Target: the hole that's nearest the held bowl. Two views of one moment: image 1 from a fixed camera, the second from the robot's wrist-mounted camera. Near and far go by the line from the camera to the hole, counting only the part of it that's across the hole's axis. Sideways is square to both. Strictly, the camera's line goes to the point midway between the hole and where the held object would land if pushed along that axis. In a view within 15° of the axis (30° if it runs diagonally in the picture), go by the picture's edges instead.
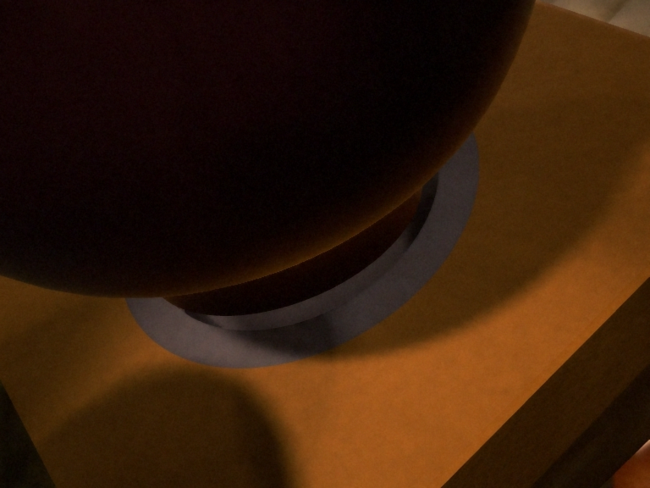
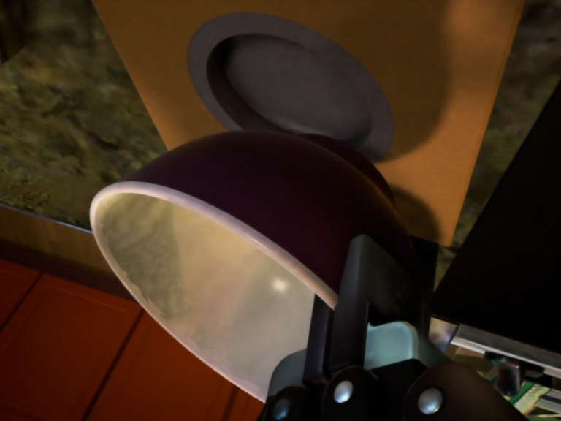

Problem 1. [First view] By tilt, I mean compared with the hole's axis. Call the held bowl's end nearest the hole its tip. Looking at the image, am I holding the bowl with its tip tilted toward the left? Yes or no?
Yes
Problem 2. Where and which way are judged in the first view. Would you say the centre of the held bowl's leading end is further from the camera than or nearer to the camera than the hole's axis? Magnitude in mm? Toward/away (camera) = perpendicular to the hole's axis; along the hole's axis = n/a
Nearer, 30 mm
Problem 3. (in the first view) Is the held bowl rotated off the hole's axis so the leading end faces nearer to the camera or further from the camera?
Nearer
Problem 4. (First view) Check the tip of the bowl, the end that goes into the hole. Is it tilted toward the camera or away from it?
Toward the camera
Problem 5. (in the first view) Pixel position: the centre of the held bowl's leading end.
[280, 212]
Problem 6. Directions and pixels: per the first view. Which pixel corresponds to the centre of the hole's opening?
[288, 198]
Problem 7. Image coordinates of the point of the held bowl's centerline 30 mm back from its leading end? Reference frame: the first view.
[216, 61]
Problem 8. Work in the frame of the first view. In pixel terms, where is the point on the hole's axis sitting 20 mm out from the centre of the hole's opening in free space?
[251, 136]
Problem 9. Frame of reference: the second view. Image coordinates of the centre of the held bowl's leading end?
[332, 189]
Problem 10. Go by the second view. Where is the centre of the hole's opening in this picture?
[286, 104]
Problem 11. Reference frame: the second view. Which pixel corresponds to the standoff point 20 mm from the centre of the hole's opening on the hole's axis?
[265, 143]
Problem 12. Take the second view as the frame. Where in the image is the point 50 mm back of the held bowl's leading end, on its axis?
[257, 289]
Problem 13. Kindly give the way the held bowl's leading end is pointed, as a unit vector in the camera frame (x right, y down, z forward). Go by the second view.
[0.53, -0.67, 0.51]
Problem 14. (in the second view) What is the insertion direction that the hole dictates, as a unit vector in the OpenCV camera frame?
[0.40, -0.82, 0.42]
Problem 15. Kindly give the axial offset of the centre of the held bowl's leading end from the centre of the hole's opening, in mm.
25 mm
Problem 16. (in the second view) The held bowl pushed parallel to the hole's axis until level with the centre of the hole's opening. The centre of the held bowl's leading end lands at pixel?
[355, 138]
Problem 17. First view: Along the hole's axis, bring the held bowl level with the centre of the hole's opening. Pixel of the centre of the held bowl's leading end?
[329, 289]
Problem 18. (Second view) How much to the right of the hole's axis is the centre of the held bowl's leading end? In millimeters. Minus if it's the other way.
30
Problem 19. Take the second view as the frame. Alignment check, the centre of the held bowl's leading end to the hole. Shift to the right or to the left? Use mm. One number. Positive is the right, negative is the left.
-30
